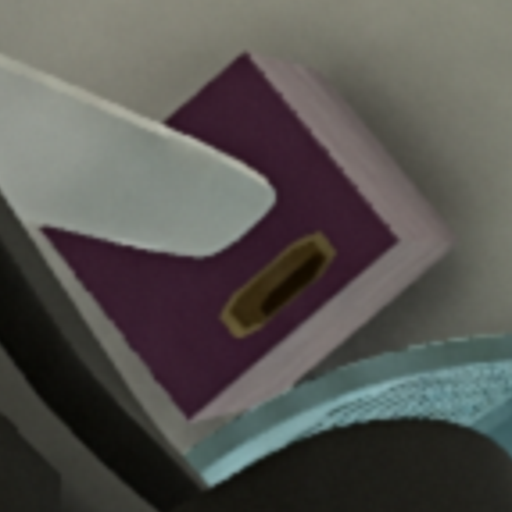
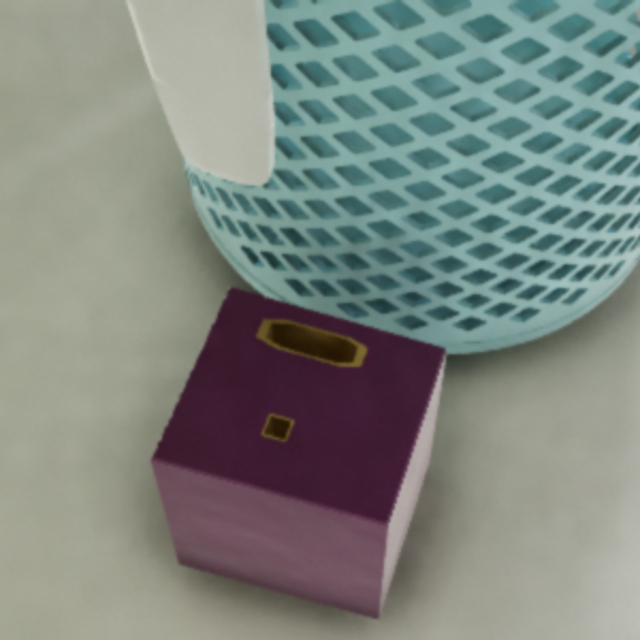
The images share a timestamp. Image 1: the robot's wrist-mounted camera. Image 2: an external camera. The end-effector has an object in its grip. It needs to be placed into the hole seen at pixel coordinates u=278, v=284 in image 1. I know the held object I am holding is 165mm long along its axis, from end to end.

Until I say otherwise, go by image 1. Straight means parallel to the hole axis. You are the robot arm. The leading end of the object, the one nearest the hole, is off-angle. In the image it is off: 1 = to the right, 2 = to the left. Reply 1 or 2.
1
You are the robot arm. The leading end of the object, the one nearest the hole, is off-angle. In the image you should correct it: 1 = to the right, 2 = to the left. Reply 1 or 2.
2
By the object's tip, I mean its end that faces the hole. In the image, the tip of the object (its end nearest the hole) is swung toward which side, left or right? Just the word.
right
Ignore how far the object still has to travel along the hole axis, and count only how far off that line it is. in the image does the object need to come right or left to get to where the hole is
left
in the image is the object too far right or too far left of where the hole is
too far right
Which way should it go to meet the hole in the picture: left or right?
Left
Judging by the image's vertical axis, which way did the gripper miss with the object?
Up
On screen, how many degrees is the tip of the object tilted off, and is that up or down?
7°, down
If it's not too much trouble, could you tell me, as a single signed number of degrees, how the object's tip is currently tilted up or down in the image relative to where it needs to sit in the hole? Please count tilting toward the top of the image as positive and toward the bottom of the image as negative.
-7°
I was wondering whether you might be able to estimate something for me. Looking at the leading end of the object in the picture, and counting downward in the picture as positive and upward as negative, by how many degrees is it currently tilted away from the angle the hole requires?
+7°
